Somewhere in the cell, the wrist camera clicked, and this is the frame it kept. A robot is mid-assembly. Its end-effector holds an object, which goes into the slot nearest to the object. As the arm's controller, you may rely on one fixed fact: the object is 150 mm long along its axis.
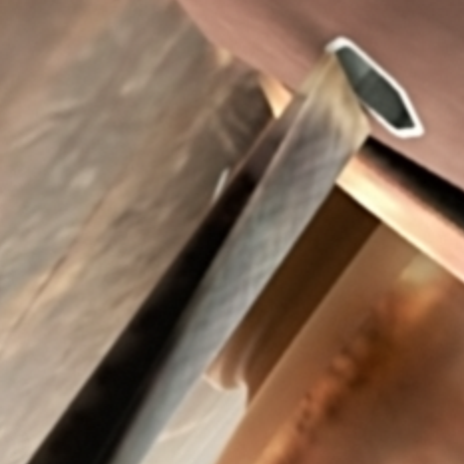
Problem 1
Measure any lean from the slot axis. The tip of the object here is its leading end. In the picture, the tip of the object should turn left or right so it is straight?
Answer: right

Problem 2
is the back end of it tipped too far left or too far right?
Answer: right

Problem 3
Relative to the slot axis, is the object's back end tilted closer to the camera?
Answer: Yes

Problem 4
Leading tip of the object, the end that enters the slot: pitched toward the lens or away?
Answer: Away

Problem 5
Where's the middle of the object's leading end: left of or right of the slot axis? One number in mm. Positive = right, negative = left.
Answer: -1.7

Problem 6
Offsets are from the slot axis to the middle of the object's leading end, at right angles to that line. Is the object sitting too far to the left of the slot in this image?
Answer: Yes

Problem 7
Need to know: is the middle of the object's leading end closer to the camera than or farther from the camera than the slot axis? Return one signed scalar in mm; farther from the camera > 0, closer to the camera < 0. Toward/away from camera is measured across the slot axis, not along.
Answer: 2.8

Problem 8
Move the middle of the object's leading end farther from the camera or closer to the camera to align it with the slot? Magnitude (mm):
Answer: Closer, 2.8 mm

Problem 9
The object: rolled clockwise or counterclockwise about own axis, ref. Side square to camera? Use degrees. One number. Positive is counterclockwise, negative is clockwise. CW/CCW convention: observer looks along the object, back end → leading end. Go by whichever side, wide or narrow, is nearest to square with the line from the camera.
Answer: 28
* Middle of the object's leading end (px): (350, 92)
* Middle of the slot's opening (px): (374, 91)
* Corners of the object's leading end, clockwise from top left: (323, 48), (336, 53), (373, 131), (362, 127)
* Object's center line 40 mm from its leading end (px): (131, 397)
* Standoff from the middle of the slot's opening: 0.9 mm
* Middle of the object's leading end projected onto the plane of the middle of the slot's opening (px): (355, 86)
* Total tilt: 8 degrees
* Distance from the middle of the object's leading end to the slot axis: 3.3 mm
